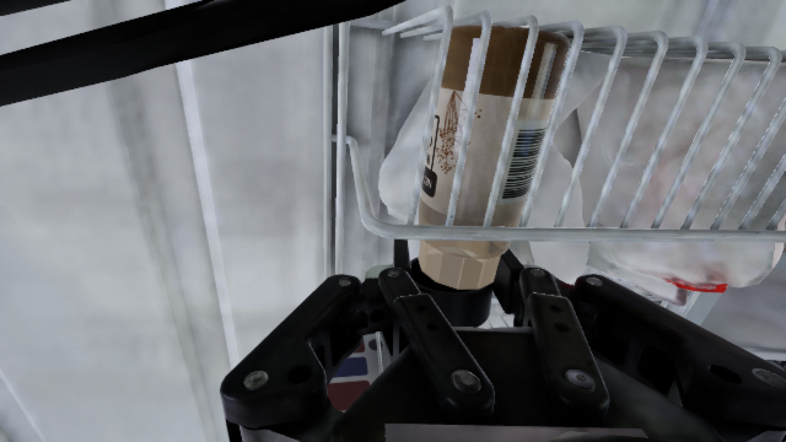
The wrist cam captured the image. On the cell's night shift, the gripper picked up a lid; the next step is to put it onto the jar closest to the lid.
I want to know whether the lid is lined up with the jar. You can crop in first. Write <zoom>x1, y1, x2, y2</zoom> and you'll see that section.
<zoom>400, 180, 540, 320</zoom>
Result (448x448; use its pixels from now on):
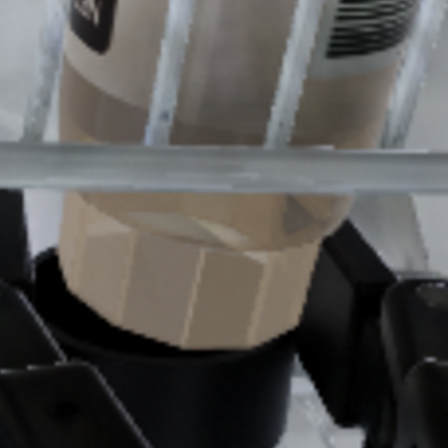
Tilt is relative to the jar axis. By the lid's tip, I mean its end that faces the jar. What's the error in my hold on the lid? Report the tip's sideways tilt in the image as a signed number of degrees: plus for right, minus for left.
-7.6°
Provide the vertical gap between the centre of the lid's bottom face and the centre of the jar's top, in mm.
4.1 mm
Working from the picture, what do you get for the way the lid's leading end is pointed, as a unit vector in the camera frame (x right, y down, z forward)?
[0.00, -0.94, -0.33]
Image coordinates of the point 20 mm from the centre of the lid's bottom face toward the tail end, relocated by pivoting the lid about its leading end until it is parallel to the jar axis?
[132, 389]
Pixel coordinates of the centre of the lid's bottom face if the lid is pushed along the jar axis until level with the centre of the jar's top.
[157, 268]
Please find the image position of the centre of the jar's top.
[179, 272]
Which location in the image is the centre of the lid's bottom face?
[153, 290]
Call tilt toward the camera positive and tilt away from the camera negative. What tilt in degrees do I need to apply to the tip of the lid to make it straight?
+6.2°
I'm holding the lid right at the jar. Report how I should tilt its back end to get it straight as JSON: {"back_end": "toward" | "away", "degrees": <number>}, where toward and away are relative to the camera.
{"back_end": "away", "degrees": 6.2}
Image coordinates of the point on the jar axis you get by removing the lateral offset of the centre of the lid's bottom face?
[174, 294]
